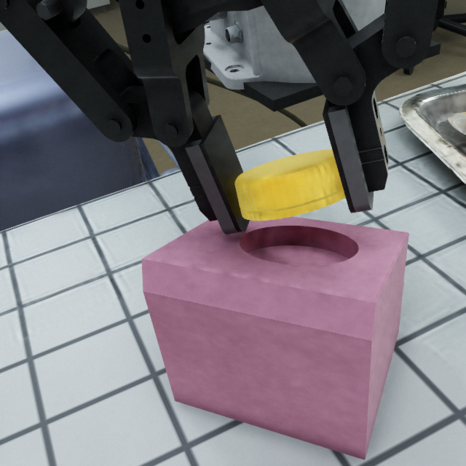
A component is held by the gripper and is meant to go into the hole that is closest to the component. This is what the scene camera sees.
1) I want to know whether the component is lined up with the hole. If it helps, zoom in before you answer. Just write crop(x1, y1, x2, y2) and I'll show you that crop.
crop(160, 90, 380, 310)
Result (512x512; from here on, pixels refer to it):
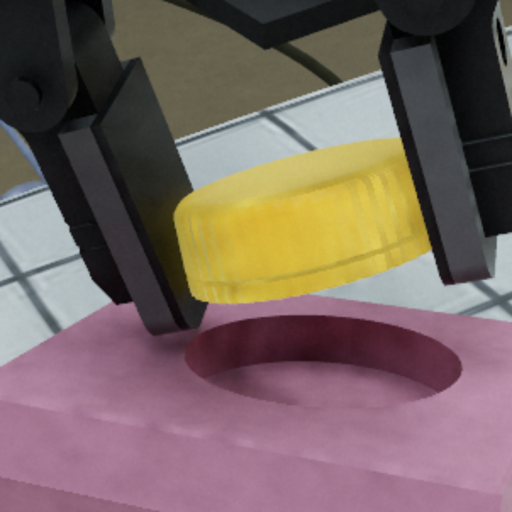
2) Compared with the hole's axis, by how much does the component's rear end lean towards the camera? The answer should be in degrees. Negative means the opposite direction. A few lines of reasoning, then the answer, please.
If it were straight, the component would be seen about 75° from end-on
It's seen about 78° from end-on
Its rear end leans 78 - 75 = 3° away from the camera, so its leading end points towards the camera
Answer: -3
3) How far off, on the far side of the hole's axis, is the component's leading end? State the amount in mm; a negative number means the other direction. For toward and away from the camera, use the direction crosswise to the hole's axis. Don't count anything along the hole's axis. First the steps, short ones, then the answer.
Leading end at [319, 260], hole at [321, 356]
Gap along the axis ≈ 15.5 mm
Pushed straight in, it lands at [314, 357]
Its miss has a component of 1.1 px towards the camera
Scale that way ≈ 2.16 px/mm
Offset = 1.1 / 2.16 = 0.5 mm
Answer: -0.5
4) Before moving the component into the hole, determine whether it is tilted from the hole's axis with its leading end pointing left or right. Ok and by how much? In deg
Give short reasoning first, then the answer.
Leading end at [319, 260]
10 mm back along its center line: [303, 195]
If it were straight, that would be at [322, 194]
The difference has a component of 19.3 px left
At about 6.81 px/mm, that's 19.3 / 6.81 = 2.8 mm
Its rear end leans asin(2.8 / 10) = 16° that way, so its leading end points right
Answer: 16 deg right
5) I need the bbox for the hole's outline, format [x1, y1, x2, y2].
[183, 314, 462, 408]
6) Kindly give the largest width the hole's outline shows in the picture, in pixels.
279
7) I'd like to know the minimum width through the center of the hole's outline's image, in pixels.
92
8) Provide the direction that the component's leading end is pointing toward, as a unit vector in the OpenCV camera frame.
[0.26, 0.94, 0.23]
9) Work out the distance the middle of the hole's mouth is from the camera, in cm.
20.0 cm
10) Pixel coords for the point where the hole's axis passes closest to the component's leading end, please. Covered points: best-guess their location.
[326, 259]
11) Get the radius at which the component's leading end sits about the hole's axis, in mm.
1.2
